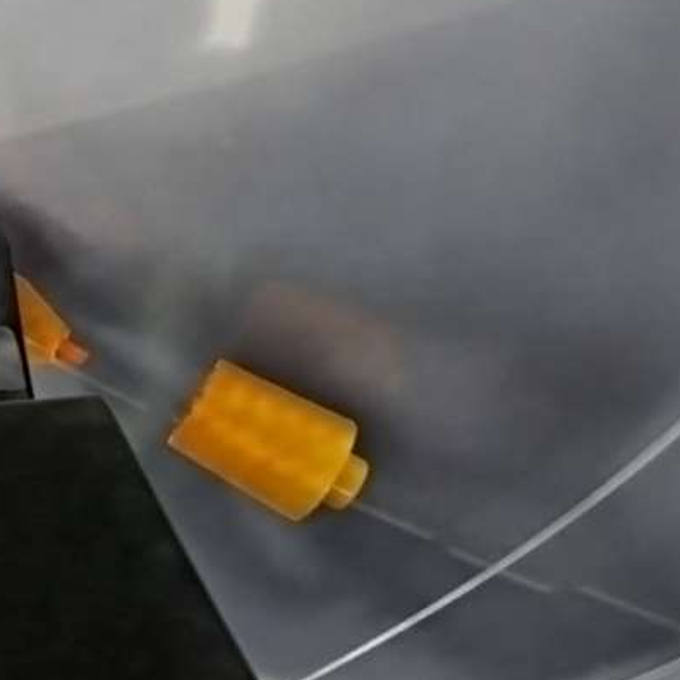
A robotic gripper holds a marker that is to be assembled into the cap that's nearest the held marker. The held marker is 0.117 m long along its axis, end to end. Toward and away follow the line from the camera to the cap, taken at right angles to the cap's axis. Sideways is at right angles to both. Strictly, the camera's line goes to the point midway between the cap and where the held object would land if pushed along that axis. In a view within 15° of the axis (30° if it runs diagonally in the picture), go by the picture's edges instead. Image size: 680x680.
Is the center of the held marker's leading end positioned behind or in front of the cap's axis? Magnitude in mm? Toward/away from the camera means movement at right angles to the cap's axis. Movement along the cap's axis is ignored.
Unclear from this view: probably between 6 mm in front and 17 mm behind. A closer look or another angle would help.

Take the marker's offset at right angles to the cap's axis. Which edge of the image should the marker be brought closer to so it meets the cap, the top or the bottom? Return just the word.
top
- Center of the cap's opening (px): (194, 401)
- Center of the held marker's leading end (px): (85, 362)
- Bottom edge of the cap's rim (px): (171, 437)
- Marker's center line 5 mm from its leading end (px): (59, 346)
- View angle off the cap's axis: 87°
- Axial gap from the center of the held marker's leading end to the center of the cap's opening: 18 mm
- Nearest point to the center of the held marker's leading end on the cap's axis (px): (97, 343)
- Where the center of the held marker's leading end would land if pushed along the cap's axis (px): (182, 420)
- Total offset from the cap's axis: 4 mm
